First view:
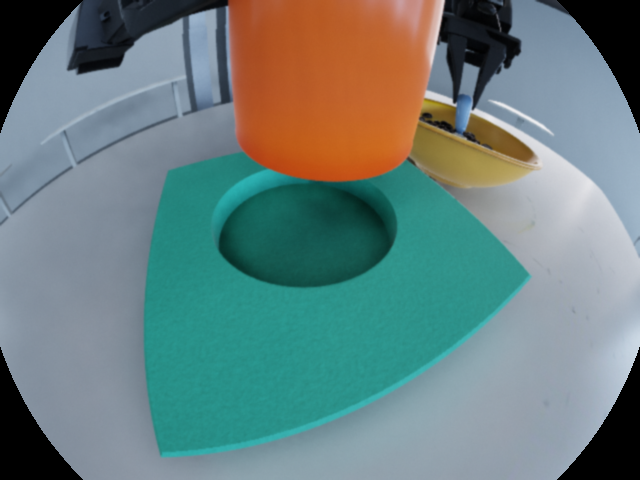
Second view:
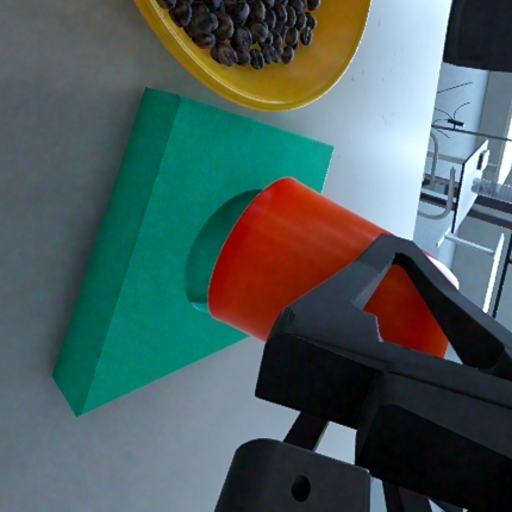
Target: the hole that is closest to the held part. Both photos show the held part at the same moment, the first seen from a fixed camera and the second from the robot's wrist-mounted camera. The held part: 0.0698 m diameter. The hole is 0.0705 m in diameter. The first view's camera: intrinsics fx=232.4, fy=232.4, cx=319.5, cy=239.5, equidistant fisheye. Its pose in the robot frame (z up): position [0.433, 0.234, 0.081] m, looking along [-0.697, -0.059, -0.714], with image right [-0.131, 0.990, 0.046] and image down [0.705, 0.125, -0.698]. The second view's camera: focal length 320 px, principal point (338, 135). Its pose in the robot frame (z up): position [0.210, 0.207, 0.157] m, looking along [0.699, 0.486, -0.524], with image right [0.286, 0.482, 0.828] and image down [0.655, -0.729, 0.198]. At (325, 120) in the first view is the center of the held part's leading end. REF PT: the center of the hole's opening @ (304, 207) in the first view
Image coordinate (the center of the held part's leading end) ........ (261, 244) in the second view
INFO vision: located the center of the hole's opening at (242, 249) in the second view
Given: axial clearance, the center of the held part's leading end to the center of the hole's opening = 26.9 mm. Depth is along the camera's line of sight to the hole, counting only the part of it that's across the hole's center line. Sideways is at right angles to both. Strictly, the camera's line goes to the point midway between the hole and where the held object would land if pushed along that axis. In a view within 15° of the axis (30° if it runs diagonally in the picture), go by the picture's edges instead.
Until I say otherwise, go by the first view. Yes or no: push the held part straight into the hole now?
No. Tilt the held part's tail end 15° away from the camera, pivoting on its leading end. Shift the held part 0.0068 m left and 0.0225 m toward the camera. Then slide it straight in.
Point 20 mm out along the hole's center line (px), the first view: (304, 158)
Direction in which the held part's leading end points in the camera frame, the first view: [-0.05, 0.49, 0.87]
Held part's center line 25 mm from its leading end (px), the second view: (305, 267)
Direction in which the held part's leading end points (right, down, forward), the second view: [-0.89, -0.33, 0.30]
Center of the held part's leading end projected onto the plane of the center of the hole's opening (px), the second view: (225, 225)
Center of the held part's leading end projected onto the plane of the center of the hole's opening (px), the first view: (321, 177)
